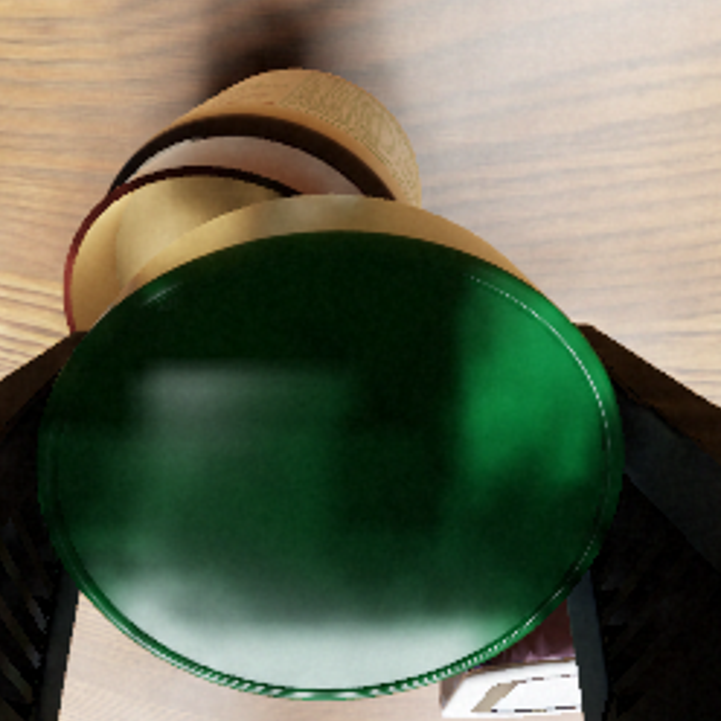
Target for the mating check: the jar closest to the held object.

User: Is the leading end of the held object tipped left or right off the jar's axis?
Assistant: Left
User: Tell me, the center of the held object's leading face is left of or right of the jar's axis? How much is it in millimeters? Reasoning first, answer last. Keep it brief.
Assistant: Leading end at (328, 435), jar at (219, 332)
Gap along the axis ≈ 22.7 mm
Pushed straight on, it lands at (347, 349)
Its miss has a component of 125.6 px right
Scale that way ≈ 6.09 px/mm
Offset = 125.6 / 6.09 = 20.6 mm
So: Right, 20.6 mm
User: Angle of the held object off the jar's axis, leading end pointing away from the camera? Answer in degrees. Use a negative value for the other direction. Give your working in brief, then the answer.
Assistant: Leading end at (328, 435)
20 mm back along its center line: (333, 520)
If it were straight, that would be at (304, 541)
The difference has a component of 26.2 px toward the camera
At about 5.91 px/mm, that's 26.2 / 5.91 = 4.4 mm
Its tail end leans asin(4.4 / 20) = 13° that way, so its leading end points away from the camera
So: +13
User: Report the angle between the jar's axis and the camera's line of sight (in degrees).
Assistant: 35°
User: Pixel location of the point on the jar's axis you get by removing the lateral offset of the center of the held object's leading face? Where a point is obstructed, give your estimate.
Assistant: (175, 410)
